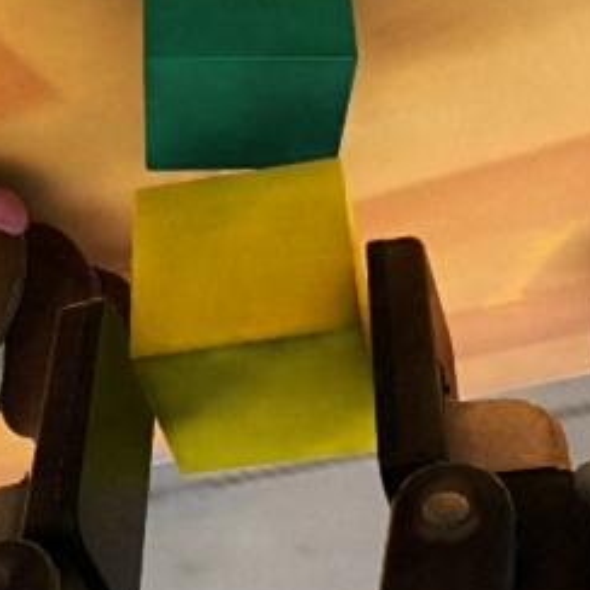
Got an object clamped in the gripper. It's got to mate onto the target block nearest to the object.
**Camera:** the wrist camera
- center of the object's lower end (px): (254, 237)
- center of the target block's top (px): (245, 119)
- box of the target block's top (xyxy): [141, 58, 360, 173]
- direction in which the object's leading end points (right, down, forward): [-0.01, -0.71, 0.71]
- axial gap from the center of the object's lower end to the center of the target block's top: 13.1 mm
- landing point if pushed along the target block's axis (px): (250, 160)
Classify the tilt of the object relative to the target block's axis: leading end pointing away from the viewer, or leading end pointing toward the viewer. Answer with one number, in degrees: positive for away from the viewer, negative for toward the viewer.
12.1
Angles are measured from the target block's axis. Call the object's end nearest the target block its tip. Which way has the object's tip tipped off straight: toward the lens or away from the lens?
Away from the lens, by 12.1°.
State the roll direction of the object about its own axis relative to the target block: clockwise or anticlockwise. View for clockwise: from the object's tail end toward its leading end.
anticlockwise
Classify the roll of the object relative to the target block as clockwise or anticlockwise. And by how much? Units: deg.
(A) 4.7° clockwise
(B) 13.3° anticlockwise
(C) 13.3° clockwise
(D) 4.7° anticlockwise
B
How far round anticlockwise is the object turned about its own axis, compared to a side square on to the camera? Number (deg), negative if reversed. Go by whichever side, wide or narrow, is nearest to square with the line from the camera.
8.4
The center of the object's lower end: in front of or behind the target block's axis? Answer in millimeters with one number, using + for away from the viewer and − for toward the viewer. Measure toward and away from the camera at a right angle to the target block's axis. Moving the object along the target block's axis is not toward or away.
11.4
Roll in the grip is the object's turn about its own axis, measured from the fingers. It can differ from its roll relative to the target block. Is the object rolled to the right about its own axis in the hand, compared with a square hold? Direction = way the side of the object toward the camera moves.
yes
